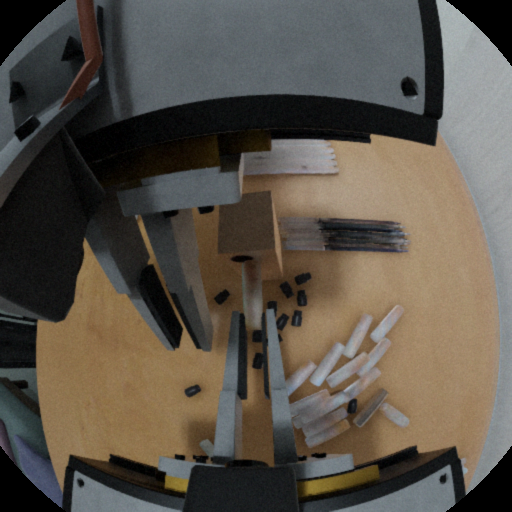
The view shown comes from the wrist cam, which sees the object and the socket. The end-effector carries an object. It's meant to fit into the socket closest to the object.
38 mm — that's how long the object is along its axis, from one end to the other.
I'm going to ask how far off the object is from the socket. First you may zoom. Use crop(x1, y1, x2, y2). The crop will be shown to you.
crop(190, 220, 290, 320)
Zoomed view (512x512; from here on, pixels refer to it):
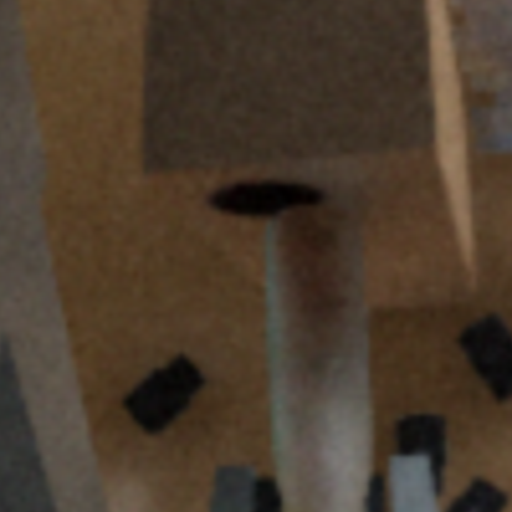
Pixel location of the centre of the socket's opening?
[266, 199]
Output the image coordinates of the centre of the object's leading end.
[313, 214]
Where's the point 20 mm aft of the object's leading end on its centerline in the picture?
[320, 395]
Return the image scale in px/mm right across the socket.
9.2
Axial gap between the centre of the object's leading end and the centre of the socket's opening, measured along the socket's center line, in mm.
1.0 mm
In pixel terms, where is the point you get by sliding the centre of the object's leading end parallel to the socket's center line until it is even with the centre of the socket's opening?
[312, 205]
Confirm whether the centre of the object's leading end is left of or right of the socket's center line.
right
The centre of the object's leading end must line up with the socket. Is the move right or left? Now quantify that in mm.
left, 5.1 mm
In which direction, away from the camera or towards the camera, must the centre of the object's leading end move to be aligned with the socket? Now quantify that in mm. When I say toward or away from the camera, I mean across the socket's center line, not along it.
towards, 2.6 mm
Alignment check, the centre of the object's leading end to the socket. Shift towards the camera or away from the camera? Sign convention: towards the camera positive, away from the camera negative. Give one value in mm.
2.6
